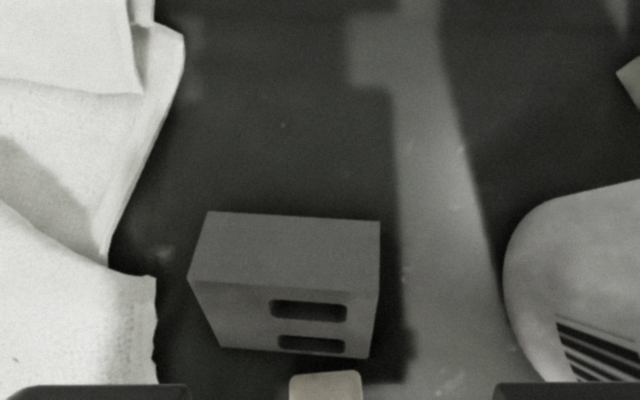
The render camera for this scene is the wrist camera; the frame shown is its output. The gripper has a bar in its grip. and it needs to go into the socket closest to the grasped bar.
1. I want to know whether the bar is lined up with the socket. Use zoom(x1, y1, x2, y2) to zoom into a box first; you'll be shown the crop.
zoom(260, 210, 450, 400)
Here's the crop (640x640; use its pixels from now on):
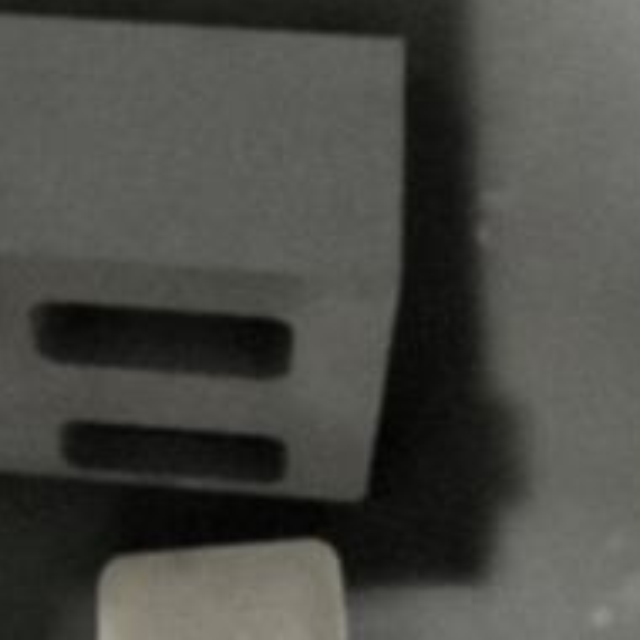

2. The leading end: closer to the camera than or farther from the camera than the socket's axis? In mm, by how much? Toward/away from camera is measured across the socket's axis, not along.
3 mm closer

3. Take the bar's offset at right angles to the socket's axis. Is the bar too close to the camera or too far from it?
Too close

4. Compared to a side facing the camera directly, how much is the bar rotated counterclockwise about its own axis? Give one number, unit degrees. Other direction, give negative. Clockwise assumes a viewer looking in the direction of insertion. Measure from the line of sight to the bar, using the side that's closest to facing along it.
5

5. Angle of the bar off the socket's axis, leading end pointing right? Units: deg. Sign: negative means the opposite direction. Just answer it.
-8

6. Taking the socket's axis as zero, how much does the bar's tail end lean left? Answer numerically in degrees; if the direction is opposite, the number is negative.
-8

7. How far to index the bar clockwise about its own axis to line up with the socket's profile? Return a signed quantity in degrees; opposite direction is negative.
5

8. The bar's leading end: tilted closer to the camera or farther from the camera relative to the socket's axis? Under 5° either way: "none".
farther

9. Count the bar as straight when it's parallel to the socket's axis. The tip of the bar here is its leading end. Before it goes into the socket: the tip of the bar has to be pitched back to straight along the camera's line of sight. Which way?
Toward the lens
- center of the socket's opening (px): [172, 453]
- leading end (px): [220, 565]
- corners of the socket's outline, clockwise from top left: [53, 418], [288, 438], [286, 485], [64, 467]
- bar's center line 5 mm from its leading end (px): [223, 610]
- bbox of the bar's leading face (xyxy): [99, 526, 335, 602]
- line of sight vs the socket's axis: 69°
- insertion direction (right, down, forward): [0.09, -0.77, 0.63]
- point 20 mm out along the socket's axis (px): [153, 633]
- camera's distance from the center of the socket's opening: 18.5 cm

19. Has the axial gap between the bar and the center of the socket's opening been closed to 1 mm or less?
no
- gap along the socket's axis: 13 mm
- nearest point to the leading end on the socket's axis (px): [160, 568]
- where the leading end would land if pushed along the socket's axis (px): [230, 448]
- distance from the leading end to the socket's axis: 7 mm
